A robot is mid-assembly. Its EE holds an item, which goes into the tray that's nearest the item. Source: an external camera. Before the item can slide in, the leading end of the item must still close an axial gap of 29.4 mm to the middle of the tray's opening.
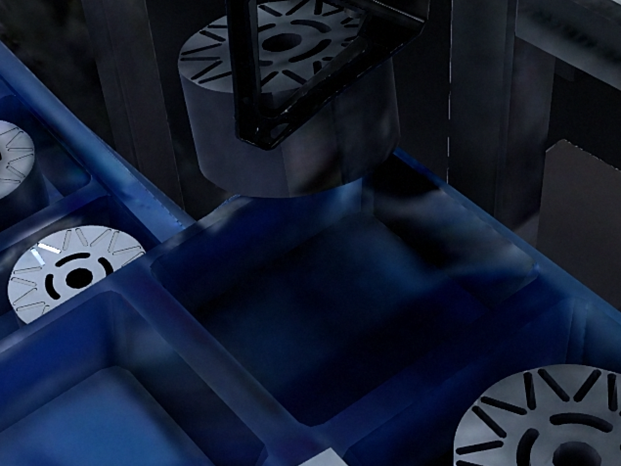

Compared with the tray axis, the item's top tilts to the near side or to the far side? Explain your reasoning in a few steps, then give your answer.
If it were straight, the item would be seen about 48° from end-on
It's seen about 61° from end-on
Its top leans 61 - 48 = 13° to the far side, so its lower end points to the near side
=> Far side
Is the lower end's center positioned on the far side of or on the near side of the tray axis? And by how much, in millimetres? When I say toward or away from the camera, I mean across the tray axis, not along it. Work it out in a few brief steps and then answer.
Lower end at (298, 143), tray at (339, 268)
Gap along the axis ≈ 29.4 mm
Pushed straight in, it lands at (303, 200)
Its miss has a component of 70.8 px to the far side
Scale that way ≈ 1.93 px/mm
Offset = 70.8 / 1.93 = 36.7 mm
=> 36.7 mm to the far side
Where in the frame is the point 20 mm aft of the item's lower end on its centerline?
(290, 94)
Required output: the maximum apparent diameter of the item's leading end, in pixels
203
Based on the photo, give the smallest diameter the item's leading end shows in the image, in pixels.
98
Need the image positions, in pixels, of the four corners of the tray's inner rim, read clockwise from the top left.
(142, 266), (364, 131), (549, 270), (309, 434)
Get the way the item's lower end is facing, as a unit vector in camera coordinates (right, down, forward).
[0.19, 0.80, 0.57]
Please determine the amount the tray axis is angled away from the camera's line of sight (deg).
42
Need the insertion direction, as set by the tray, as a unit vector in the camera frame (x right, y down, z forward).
[0.14, 0.64, 0.75]
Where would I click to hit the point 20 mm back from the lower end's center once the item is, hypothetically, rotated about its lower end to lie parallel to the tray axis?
(294, 101)
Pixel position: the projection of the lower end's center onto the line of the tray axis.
(336, 211)
